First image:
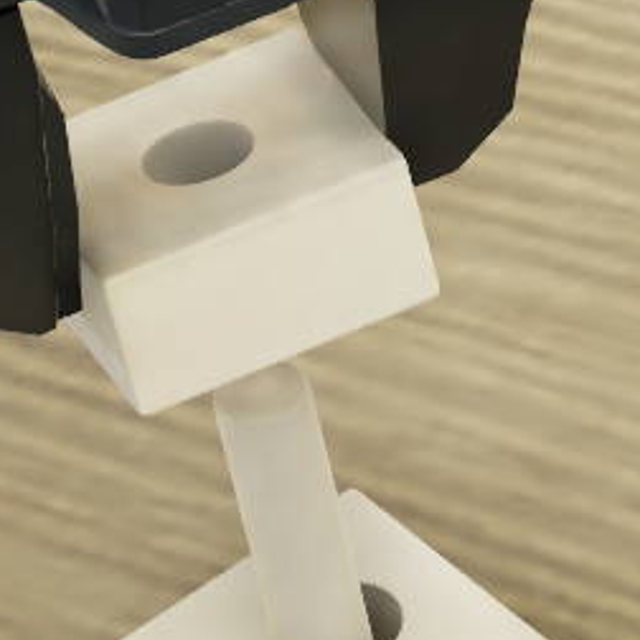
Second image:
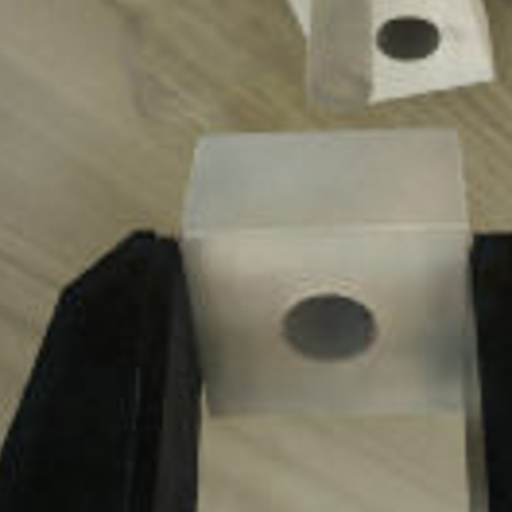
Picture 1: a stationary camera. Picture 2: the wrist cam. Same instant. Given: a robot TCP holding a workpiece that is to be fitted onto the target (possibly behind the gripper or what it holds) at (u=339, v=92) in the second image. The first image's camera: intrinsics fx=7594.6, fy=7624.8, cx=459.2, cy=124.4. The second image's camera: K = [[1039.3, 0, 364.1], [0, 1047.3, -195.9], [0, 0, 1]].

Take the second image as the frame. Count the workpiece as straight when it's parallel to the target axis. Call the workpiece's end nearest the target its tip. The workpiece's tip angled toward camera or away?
away

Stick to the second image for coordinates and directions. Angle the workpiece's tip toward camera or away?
toward

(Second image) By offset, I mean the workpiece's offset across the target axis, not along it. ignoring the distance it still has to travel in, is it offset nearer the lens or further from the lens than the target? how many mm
further from the lens, 4.0 mm

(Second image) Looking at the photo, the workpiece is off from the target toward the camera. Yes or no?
No

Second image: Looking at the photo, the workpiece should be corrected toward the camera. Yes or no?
Yes
